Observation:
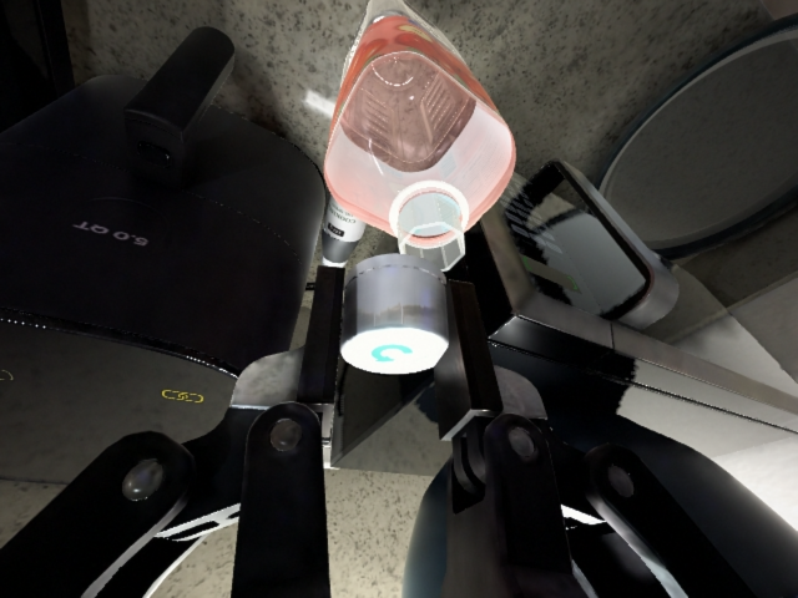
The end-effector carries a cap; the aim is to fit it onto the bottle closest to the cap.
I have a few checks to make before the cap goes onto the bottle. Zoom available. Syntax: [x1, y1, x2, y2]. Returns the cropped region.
[250, 100, 510, 360]
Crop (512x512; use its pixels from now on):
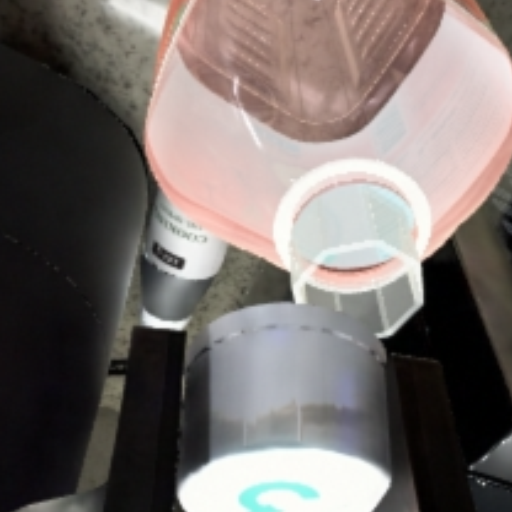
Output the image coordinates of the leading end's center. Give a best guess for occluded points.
[287, 366]
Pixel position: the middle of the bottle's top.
[358, 295]
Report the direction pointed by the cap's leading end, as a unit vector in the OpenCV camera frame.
[-0.01, -0.83, 0.56]
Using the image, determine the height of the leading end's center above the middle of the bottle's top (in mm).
22 mm
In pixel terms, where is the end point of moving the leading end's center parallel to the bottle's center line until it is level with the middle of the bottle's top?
[281, 278]
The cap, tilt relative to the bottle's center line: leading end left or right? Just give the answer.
right
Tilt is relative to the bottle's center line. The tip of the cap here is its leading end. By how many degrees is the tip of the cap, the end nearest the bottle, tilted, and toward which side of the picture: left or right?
3° to the right
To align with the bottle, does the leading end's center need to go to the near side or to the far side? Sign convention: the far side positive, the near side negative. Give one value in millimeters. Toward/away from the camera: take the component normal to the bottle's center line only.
6
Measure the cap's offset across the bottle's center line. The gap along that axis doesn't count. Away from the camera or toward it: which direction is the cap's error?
Toward the camera.
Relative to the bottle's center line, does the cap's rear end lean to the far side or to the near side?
far side
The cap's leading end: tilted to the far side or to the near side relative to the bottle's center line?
near side
